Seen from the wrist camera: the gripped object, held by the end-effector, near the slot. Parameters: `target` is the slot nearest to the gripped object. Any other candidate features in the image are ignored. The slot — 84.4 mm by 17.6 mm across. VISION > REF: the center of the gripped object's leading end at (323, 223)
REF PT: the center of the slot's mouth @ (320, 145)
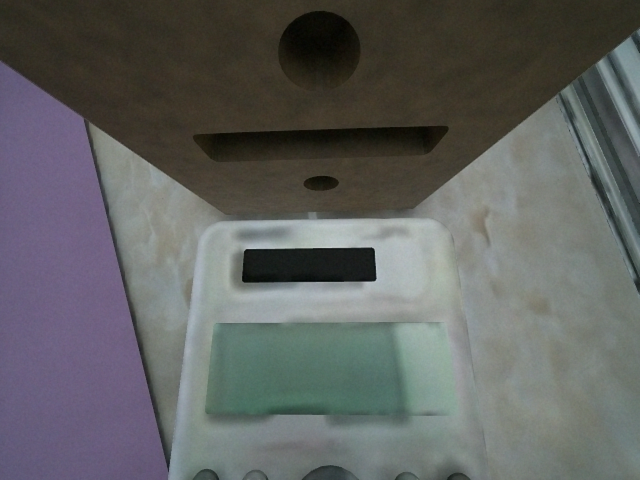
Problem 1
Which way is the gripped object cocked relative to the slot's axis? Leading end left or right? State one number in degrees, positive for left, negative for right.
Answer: -1
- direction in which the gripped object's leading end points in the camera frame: [-0.01, -0.97, 0.24]
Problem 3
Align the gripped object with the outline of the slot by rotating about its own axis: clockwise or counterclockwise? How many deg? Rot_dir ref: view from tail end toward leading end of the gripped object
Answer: clockwise, 1°
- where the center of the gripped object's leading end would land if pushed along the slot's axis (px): (321, 145)
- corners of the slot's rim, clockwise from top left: (187, 133), (453, 124), (428, 155), (213, 162)
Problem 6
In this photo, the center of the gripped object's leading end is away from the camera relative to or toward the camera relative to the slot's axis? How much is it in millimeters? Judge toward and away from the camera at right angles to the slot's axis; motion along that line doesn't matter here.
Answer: 0 mm
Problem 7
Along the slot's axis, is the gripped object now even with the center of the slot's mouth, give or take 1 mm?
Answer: no
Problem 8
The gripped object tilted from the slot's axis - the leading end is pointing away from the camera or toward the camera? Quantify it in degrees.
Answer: away, 4°
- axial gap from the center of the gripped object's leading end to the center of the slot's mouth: 28 mm
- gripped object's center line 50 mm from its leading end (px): (325, 392)
